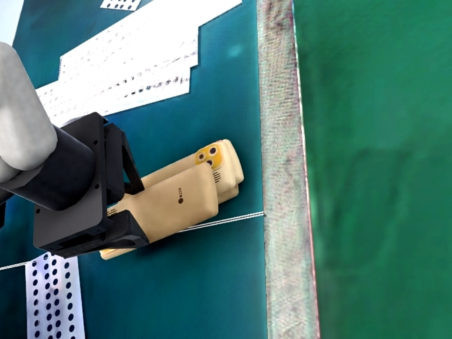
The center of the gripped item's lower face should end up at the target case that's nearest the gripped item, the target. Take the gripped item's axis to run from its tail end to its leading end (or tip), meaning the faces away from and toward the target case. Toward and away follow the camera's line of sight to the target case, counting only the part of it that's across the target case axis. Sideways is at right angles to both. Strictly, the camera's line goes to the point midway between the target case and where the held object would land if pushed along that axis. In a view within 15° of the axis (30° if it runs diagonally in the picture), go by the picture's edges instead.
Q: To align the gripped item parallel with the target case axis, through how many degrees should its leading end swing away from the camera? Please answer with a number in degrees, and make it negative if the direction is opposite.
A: 1

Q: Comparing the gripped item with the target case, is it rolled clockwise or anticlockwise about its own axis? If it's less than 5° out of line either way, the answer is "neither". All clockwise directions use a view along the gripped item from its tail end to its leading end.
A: neither

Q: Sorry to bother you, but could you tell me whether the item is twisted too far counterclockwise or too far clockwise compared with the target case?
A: Clockwise

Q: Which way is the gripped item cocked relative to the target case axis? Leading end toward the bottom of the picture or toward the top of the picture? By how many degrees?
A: up, 1°
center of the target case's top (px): (168, 186)
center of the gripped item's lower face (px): (155, 213)
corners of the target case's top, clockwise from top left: (116, 190), (219, 139), (229, 180), (120, 231)
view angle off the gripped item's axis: 43°
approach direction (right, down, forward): [0.48, 0.39, 0.79]
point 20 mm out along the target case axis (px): (156, 178)
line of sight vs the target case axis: 42°
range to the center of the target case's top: 47.4 cm
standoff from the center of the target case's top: 8.0 mm
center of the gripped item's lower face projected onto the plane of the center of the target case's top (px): (160, 215)
